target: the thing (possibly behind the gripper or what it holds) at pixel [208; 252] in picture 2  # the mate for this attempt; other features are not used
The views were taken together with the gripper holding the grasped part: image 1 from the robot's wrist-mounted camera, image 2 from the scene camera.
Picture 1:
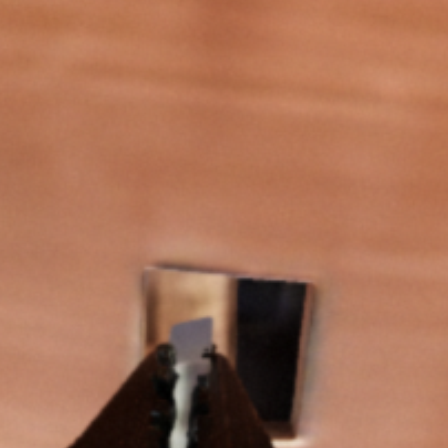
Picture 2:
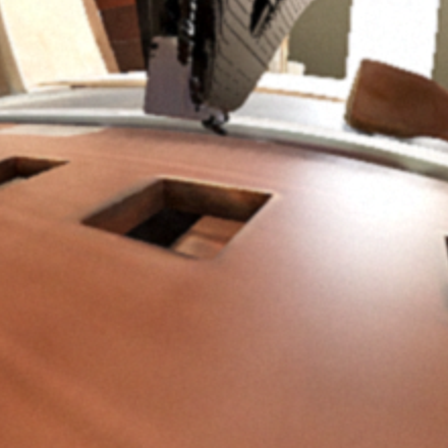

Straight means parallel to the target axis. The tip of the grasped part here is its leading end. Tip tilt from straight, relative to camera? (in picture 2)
10° toward the camera.
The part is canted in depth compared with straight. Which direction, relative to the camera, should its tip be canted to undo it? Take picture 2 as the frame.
Away from the camera
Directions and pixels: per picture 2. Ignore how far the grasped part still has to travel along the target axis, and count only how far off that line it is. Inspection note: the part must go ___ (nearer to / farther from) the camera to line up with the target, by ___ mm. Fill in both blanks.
Farther from, 6.6 mm
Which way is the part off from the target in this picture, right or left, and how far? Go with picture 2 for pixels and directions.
Left, 3.9 mm
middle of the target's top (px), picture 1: [189, 341]
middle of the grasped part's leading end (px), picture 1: [188, 364]
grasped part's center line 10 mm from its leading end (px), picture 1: [184, 404]
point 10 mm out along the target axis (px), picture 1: [187, 360]
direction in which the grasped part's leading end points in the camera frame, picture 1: [0.05, -0.28, 0.96]
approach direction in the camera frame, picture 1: [0.03, -0.08, 1.00]
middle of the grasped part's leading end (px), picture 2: [188, 119]
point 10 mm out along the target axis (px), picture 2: [208, 210]
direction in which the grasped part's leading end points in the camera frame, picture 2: [-0.13, 0.94, 0.32]
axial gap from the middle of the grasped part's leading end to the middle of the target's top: 29.9 mm
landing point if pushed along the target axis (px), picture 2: [189, 268]
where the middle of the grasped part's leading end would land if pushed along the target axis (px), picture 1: [193, 305]
